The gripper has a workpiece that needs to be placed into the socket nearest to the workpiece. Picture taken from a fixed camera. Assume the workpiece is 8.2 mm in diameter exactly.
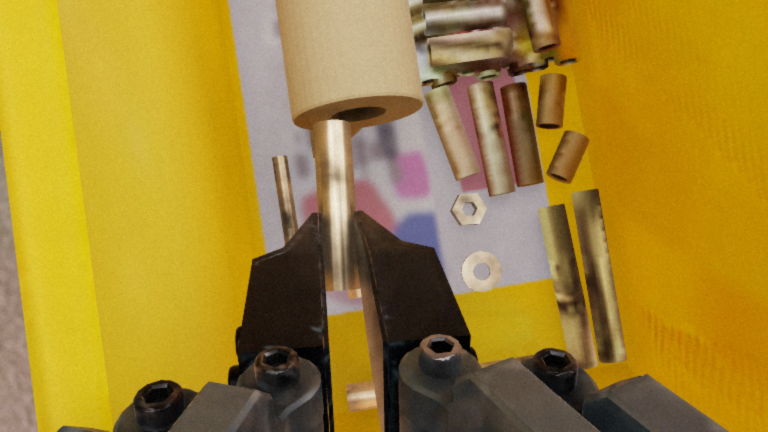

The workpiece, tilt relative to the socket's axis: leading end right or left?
right

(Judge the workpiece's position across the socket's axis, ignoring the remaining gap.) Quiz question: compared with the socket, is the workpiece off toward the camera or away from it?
Toward it
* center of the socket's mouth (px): [358, 114]
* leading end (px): [331, 124]
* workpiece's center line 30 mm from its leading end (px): [340, 257]
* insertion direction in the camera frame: [-0.15, -0.99, 0.06]
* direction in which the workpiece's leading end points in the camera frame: [-0.07, -0.99, 0.08]
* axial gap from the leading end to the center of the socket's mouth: 2.4 mm
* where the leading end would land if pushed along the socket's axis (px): [330, 113]
